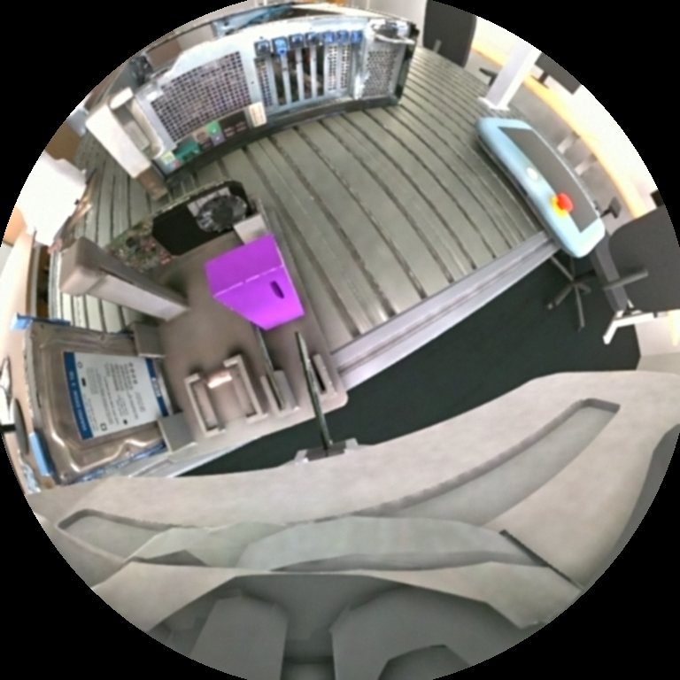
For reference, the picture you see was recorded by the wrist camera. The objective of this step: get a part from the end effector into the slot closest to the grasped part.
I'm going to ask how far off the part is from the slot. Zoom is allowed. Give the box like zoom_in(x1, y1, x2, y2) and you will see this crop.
zoom_in(180, 190, 480, 490)
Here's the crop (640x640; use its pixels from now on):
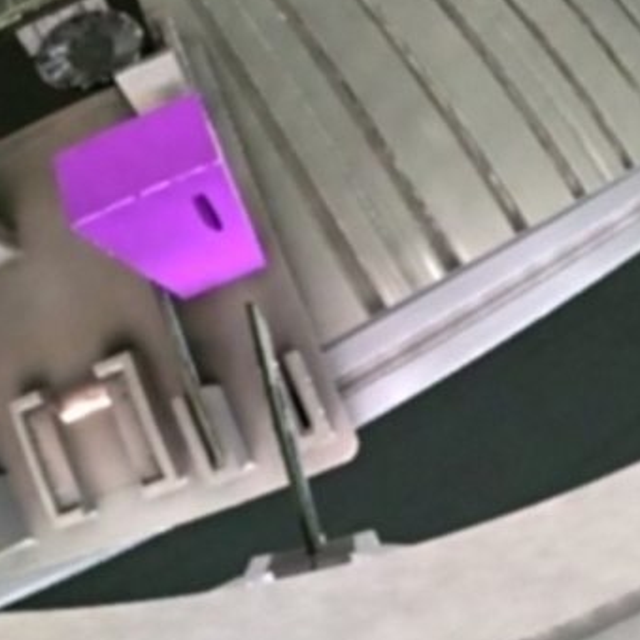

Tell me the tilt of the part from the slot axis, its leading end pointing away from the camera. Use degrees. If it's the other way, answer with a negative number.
1.7

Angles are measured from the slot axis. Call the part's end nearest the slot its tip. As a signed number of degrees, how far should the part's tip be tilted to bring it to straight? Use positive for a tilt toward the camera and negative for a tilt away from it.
+1.7°

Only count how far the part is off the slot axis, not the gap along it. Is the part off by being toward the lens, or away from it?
Toward the lens, 3.1 mm.

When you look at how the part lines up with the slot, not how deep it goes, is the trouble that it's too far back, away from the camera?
No

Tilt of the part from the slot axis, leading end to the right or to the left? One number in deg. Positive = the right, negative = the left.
8.1

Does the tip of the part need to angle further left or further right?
Further left
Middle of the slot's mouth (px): (208, 215)
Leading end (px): (256, 312)
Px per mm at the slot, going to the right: 3.6
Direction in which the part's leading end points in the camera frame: [-0.25, -0.96, 0.13]
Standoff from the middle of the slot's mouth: 30.7 mm
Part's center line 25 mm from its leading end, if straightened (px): (292, 403)
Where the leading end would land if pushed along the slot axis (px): (217, 207)
